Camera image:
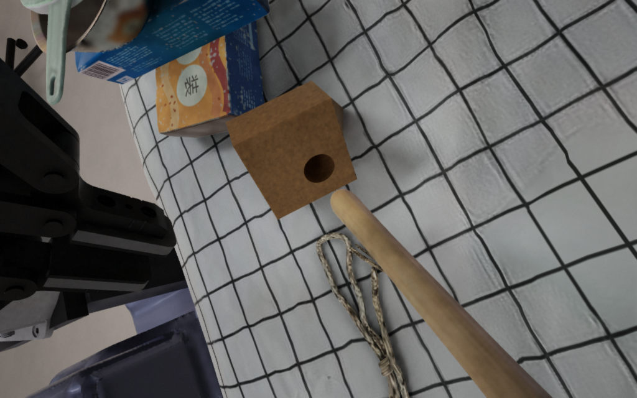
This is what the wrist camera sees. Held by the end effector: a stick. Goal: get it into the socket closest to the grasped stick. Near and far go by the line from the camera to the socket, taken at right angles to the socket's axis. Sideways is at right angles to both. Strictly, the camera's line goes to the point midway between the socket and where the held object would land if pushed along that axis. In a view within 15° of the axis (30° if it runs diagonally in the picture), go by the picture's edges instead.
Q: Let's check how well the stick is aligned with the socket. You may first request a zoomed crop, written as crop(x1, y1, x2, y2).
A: crop(250, 130, 410, 290)
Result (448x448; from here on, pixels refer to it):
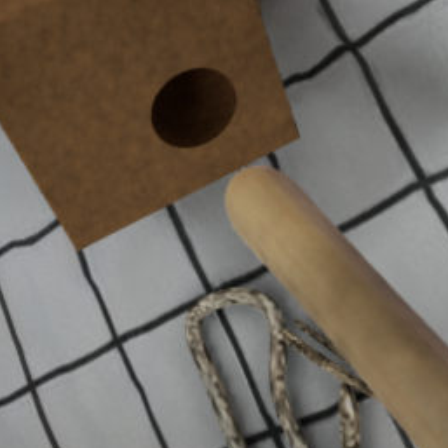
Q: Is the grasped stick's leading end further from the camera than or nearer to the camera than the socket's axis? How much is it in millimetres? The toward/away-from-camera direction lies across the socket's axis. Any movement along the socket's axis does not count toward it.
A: 5.8 mm further
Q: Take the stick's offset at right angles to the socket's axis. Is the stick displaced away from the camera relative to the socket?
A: Yes
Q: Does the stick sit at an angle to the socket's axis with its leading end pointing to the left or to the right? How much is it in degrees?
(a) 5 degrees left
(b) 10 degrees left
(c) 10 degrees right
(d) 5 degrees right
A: a
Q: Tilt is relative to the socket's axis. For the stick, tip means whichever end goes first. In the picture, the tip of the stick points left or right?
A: left
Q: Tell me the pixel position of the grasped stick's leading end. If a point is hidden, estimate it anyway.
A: (249, 188)
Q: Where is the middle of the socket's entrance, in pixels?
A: (194, 109)
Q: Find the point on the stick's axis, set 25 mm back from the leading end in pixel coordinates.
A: (301, 247)
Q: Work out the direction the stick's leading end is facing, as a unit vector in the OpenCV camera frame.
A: [-0.39, -0.50, 0.77]
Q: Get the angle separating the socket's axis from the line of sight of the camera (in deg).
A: 36
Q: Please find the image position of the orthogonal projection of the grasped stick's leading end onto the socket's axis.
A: (238, 173)
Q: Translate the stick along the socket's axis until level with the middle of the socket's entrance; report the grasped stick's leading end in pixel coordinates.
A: (204, 123)
